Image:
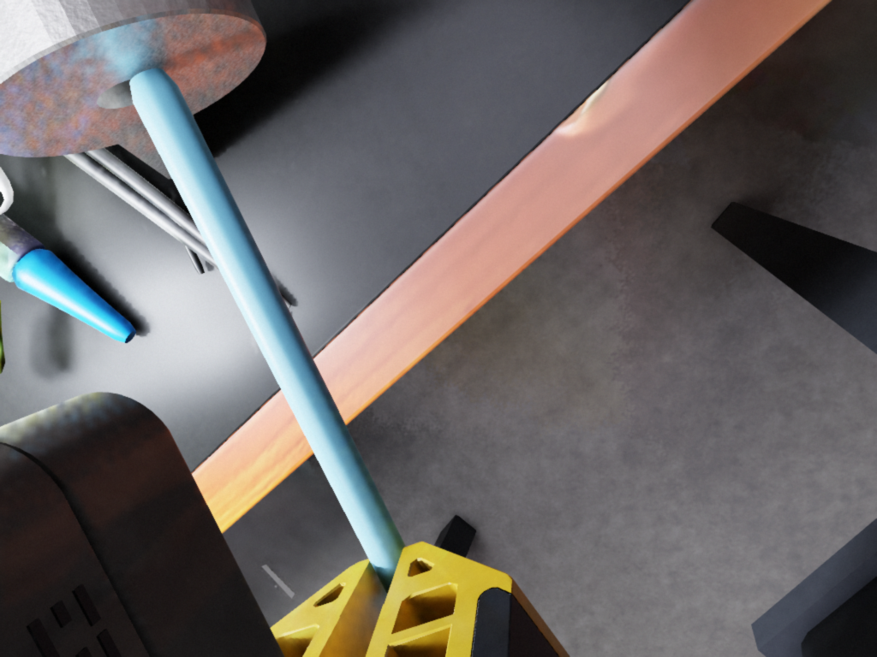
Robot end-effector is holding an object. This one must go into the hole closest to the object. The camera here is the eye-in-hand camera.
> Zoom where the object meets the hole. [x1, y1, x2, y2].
[20, 0, 280, 260]
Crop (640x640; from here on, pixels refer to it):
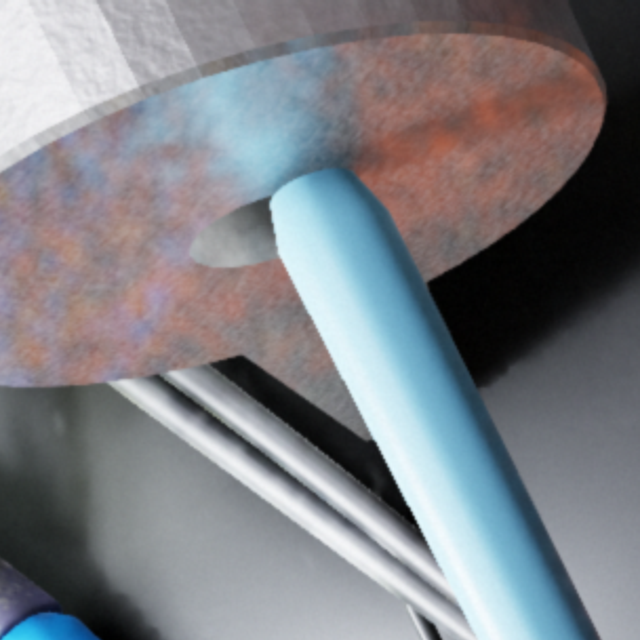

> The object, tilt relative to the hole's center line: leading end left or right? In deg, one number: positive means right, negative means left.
-1

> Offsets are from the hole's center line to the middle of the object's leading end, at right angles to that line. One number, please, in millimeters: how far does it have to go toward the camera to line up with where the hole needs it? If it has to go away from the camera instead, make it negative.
-7.2 mm

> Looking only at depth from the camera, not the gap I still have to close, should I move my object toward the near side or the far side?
Toward the far side.
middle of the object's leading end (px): (313, 190)
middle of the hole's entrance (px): (272, 228)
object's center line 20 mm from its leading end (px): (432, 425)
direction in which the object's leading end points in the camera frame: [-0.43, -0.90, -0.10]
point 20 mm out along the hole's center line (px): (384, 455)
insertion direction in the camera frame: [-0.42, -0.90, -0.10]
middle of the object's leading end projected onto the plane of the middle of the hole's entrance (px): (308, 179)
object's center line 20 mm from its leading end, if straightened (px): (428, 427)
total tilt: 1 degree
